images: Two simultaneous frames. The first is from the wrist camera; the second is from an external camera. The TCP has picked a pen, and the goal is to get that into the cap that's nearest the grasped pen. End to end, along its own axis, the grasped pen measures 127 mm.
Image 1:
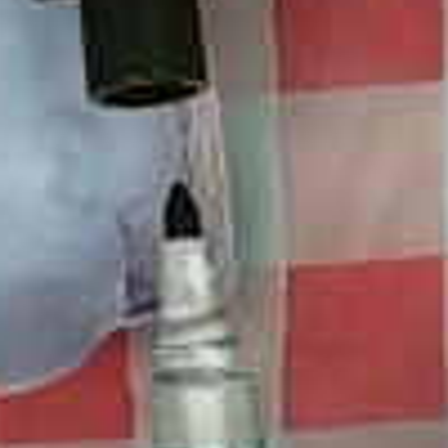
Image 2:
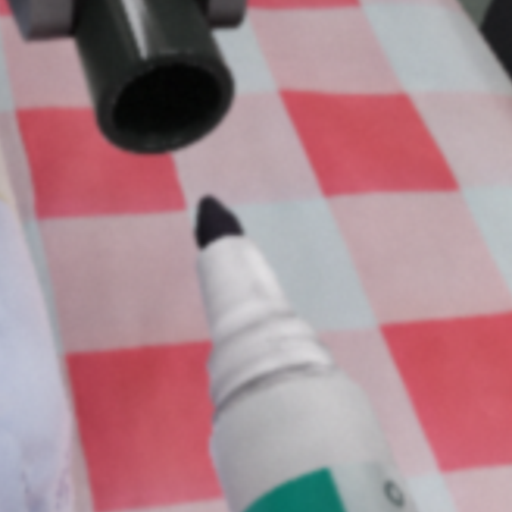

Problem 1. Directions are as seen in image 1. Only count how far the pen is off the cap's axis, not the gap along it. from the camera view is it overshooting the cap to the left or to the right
to the right
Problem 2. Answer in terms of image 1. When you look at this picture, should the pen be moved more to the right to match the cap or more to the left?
left
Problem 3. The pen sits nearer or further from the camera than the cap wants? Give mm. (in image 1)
Further, 3.5 mm.
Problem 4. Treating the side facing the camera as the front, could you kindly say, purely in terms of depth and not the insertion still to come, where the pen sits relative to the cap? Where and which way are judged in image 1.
Behind it
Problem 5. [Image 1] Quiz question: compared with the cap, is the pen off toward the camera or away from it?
Away from it
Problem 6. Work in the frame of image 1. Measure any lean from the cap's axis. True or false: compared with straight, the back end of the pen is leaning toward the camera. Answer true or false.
false
